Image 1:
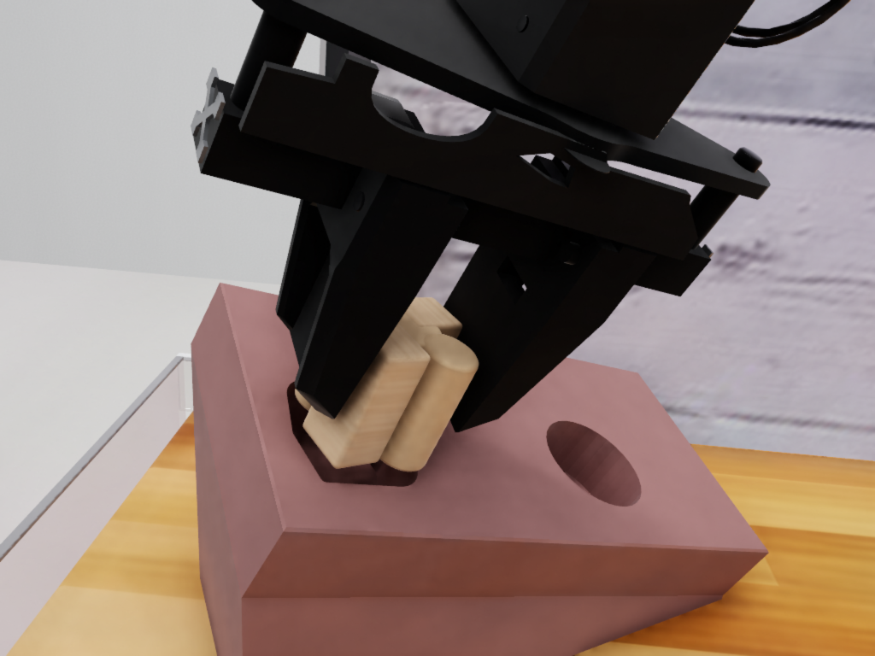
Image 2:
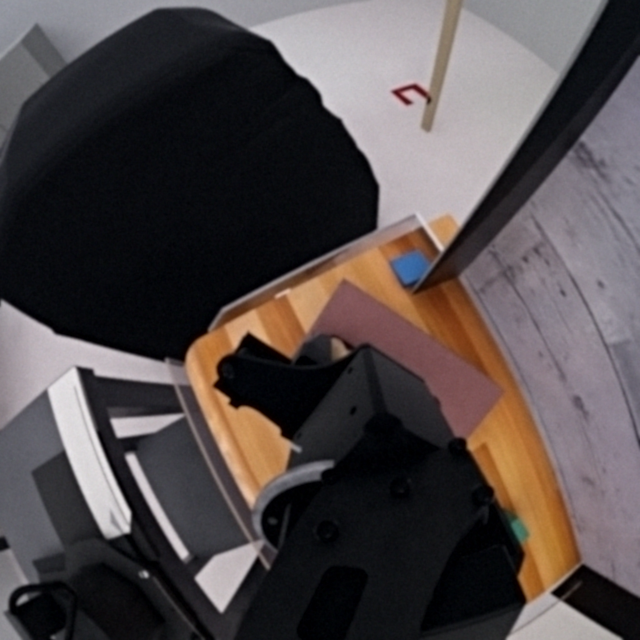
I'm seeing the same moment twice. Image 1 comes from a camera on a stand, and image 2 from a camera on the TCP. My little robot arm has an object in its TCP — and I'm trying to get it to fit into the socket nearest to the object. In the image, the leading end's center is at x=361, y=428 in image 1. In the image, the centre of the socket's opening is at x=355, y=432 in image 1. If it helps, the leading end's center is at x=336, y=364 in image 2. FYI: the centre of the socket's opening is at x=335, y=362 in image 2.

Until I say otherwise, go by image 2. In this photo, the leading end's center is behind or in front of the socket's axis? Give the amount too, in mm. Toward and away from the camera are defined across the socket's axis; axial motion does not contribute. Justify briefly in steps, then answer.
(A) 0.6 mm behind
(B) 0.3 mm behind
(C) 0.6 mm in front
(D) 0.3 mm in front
Image 2: leading end at x=336, y=364, socket at x=335, y=362
Image 1: leading end at x=361, y=428, socket at x=355, y=432
Let g be the gap along the axis, d the offset away from image 2's camera, and s the offset to the right in image 2
s ≈ 0.1 mm
In image 2 it looks 1.2 mm out along the axis: 0.36 g + 0.93 d = 1.2
In image 1 it looks 1.5 mm out along the axis: 0.8 g - 0.11 d + 0.59 s = 1.5
Solving: g = 1.9 mm, d = 0.6 mm
Answer: A
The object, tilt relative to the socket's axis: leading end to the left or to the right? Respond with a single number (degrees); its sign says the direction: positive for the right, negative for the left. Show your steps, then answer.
Leading end at x=336, y=364
10 mm back along its center line: x=337, y=368
If it were straight, that would be at x=337, y=370
The difference has a component of 0.7 px to the right
At about 1.76 px/mm, that's 0.7 / 1.76 = 0.4 mm
Its rear end leans asin(0.4 / 10) = 2° that way, so its leading end points to the left
Answer: -2
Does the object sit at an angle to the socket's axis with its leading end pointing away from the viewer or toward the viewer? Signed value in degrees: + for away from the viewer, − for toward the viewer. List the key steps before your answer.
If it were straight, the object would be seen about 22° from end-on
It's seen about 16° from end-on
Its rear end leans 22 - 16 = 6° toward the viewer, so its leading end points away from the viewer
Answer: 6
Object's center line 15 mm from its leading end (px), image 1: x=390, y=370
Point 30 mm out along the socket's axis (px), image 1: x=424, y=324
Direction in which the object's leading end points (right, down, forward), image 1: [-0.41, 0.81, 0.41]
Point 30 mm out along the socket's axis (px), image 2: x=338, y=382
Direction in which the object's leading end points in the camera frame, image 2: [-0.03, -0.12, 0.99]
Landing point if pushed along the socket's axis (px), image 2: x=335, y=362
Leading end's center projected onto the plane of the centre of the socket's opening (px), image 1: x=357, y=434
